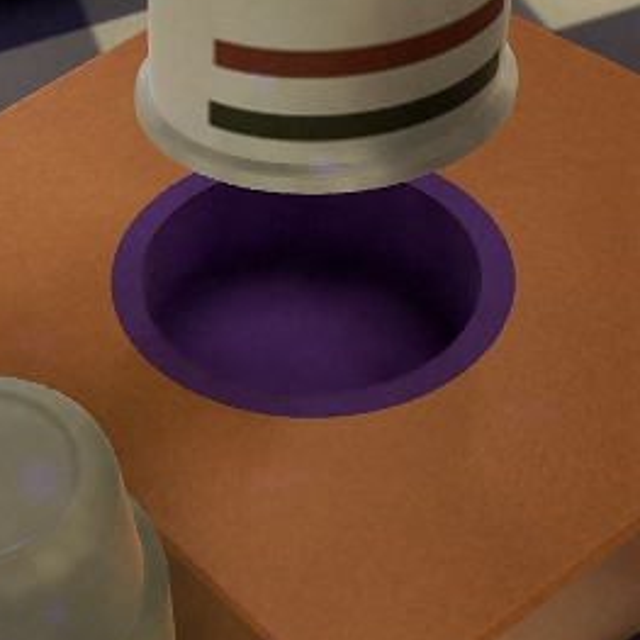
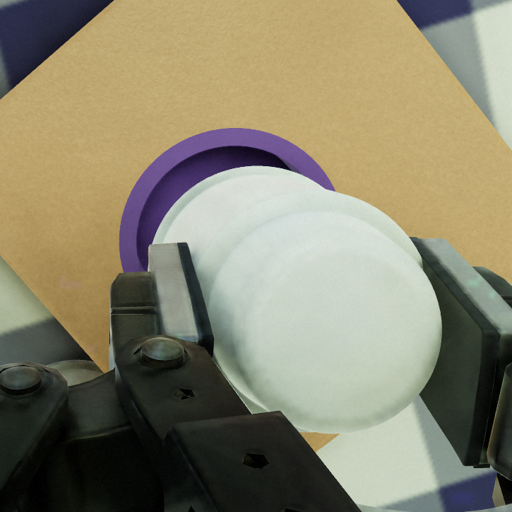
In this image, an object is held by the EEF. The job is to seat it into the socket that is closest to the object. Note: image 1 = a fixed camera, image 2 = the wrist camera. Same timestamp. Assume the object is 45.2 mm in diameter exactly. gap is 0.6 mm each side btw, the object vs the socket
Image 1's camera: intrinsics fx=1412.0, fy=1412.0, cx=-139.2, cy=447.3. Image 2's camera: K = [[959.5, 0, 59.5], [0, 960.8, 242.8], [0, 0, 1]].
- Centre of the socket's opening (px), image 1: x=305, y=270
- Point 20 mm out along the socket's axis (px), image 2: x=244, y=258
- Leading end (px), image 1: x=318, y=95
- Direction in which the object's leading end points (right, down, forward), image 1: [0.18, 0.71, 0.69]
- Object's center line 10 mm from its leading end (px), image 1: x=322, y=23
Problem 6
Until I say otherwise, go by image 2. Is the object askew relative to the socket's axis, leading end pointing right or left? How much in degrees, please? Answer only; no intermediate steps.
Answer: 0 degrees
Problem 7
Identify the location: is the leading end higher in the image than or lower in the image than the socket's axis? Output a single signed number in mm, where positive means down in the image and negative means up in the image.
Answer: +1
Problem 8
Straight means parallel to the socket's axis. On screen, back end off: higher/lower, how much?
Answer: Higher, 6°
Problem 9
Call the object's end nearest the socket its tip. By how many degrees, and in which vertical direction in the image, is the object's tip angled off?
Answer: 6° down
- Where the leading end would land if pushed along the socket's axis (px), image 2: x=232, y=243
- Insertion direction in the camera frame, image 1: [0.19, 0.63, 0.75]
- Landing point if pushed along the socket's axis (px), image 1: x=307, y=273
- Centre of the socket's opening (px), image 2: x=231, y=240
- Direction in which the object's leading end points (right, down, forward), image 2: [0.03, -0.10, 0.99]
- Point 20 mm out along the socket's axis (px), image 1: x=312, y=161
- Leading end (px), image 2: x=253, y=272
